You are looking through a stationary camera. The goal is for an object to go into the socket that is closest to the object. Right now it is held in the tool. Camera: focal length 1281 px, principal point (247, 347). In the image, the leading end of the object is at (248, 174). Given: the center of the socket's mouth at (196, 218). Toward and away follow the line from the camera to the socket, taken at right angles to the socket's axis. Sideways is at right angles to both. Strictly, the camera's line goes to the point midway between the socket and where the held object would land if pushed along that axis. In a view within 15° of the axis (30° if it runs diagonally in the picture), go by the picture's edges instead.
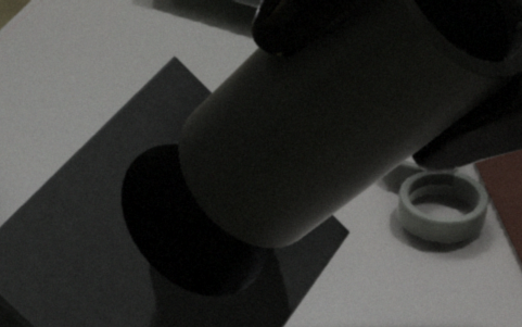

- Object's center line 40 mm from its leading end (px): (413, 33)
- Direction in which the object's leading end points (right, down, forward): [-0.55, 0.37, 0.75]
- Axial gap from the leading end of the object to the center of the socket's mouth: 13.0 mm
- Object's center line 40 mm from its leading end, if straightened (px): (410, 31)
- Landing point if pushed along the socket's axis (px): (205, 212)
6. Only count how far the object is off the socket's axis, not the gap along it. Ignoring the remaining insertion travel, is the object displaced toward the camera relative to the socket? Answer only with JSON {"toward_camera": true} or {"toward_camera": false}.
{"toward_camera": false}
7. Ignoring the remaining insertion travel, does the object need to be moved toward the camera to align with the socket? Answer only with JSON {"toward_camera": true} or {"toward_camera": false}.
{"toward_camera": true}
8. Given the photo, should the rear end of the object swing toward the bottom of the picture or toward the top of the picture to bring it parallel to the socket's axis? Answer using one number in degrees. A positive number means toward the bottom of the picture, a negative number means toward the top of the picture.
-1
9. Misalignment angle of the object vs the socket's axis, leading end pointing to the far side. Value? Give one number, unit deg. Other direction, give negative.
0
